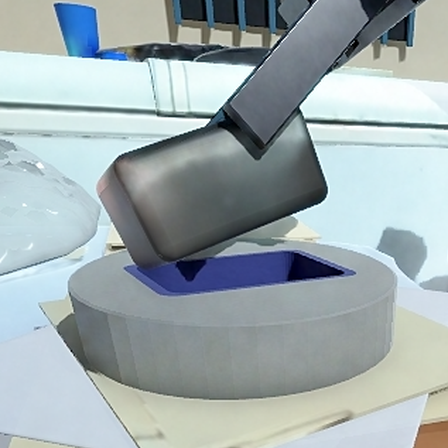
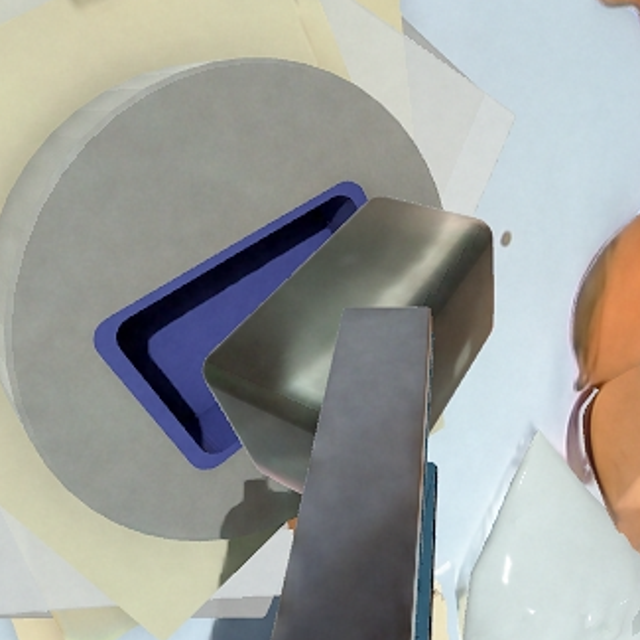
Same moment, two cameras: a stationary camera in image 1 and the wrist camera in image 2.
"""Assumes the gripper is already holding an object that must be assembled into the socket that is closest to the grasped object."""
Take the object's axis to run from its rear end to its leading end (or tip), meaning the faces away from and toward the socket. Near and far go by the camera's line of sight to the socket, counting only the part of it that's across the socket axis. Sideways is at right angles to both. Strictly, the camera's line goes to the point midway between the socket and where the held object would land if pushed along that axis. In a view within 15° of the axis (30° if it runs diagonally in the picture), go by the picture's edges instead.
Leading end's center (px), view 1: (235, 237)
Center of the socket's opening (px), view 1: (242, 270)
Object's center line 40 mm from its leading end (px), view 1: (192, 140)
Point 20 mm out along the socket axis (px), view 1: (238, 225)
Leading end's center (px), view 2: (311, 320)
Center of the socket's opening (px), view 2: (278, 318)
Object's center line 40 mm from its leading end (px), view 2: (436, 368)
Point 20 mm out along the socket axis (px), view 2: (315, 336)
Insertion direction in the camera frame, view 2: [-0.61, -0.26, 0.75]
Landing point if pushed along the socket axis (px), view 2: (283, 307)
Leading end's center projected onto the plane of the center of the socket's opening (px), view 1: (238, 272)

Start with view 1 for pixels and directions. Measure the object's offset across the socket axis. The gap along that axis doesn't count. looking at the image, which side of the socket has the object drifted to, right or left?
left

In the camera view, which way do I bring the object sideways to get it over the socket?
To the right

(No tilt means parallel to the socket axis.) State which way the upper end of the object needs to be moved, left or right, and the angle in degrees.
Right, 20.3 degrees

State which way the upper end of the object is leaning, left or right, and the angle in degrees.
Left, 20.3 degrees

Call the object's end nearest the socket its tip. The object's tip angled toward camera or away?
toward

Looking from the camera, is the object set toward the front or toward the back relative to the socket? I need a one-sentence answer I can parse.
It is set toward the front.

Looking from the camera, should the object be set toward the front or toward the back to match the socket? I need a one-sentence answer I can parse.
It should be set toward the back.
